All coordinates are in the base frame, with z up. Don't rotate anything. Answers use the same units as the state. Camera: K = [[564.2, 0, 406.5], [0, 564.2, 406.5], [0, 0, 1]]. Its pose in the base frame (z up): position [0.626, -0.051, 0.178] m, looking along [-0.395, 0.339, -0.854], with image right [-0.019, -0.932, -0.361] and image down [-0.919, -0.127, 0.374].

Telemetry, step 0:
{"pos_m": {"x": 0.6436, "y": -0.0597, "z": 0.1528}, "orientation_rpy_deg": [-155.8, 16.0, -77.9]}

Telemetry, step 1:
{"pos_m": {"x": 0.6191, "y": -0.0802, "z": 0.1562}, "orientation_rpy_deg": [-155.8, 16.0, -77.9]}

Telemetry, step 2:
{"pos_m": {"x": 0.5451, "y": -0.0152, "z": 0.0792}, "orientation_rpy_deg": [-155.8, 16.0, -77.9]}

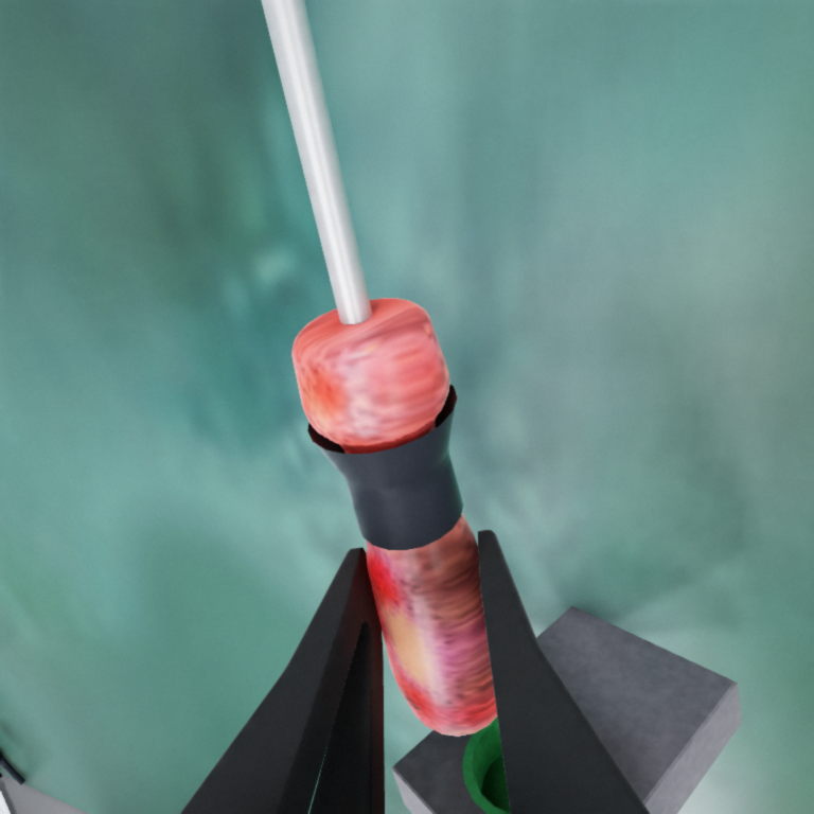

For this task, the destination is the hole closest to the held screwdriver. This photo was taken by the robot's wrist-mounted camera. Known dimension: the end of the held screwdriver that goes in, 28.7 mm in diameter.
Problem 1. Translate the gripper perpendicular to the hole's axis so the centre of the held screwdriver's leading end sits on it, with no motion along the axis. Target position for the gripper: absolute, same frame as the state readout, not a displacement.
{"x": 0.5476, "y": -0.0243, "z": 0.0709}
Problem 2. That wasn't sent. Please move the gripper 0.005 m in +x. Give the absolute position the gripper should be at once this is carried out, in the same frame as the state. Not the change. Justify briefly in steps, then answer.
Now at {"x": 0.5451, "y": -0.0152, "z": 0.0792}
Move by {"x": 0.0050, "y": 0.0000, "z": 0.0000}
x: 0.5451 + 0.0050 = 0.5501
y: -0.0152 + 0.0000 = -0.0152
z: 0.0792 + 0.0000 = 0.0792
=> {"x": 0.5501, "y": -0.0152, "z": 0.0792}
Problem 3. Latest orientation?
[-155.8, 16.0, -77.9]
